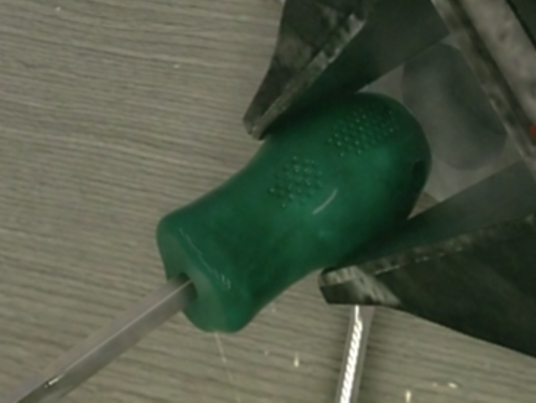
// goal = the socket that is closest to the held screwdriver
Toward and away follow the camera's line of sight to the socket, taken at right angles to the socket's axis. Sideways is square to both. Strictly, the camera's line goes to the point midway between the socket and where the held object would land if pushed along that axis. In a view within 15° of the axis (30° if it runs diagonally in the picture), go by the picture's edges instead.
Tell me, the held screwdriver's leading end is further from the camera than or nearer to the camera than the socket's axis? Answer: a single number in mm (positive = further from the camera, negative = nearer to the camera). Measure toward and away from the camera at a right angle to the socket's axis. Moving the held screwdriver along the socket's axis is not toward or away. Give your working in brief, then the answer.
Leading end at (395, 136), socket at (451, 108)
Gap along the axis ≈ 17.9 mm
Pushed straight in, it lands at (440, 109)
Its miss has a component of 10.0 px further from the camera
Scale that way ≈ 2.59 px/mm
Offset = 10.0 / 2.59 = 3.9 mm
So: +3.9
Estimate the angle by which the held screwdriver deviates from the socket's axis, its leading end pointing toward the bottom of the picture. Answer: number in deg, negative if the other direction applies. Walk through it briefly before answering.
Leading end at (395, 136)
50 mm back along its center line: (230, 255)
If it were straight, that would be at (226, 239)
The difference has a component of 15.6 px toward the bottom of the picture
At about 5.14 px/mm, that's 15.6 / 5.14 = 3.0 mm
Its back end leans asin(3.0 / 50) = 3° that way, so its leading end points toward the top of the picture
So: -3
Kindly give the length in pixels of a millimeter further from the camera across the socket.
2.6
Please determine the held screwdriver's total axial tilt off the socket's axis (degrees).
4 degrees
